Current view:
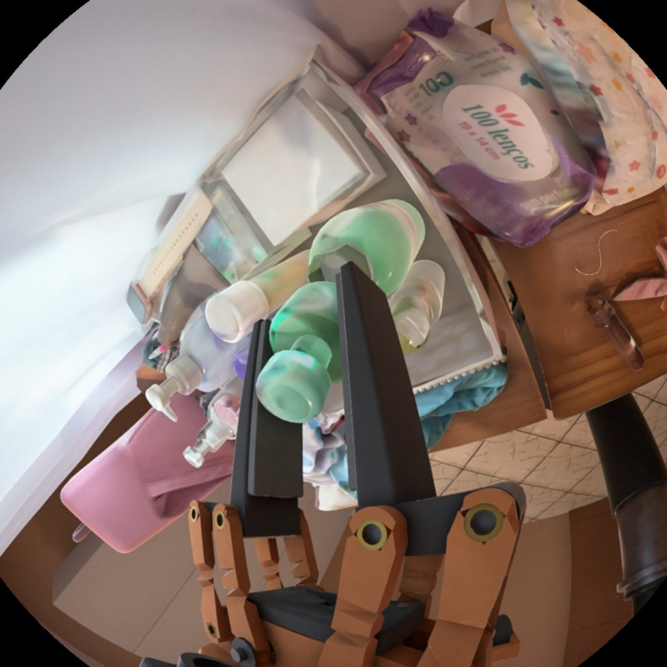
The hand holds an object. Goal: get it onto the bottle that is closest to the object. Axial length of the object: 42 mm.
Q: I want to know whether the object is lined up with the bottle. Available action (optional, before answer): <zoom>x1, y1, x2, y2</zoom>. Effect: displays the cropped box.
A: <zoom>220, 180, 440, 400</zoom>
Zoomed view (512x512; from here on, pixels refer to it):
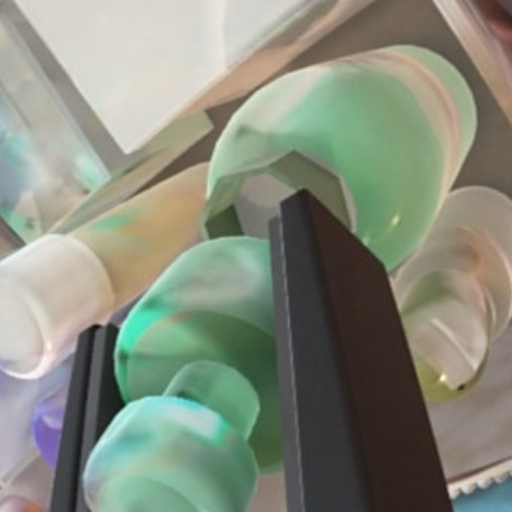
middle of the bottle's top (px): (263, 235)
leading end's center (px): (251, 331)
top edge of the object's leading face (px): (248, 235)
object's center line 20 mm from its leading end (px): (211, 405)
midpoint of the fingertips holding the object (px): (223, 309)
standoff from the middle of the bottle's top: 25.0 mm
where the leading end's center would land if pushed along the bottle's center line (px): (301, 273)
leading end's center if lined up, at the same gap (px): (204, 285)
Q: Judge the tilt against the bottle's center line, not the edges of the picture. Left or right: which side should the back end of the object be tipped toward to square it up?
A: Left
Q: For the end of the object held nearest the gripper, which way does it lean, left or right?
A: right
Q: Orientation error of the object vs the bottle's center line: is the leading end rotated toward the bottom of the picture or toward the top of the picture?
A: up
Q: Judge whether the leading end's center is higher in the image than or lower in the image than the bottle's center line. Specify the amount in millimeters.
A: 6.8 mm lower
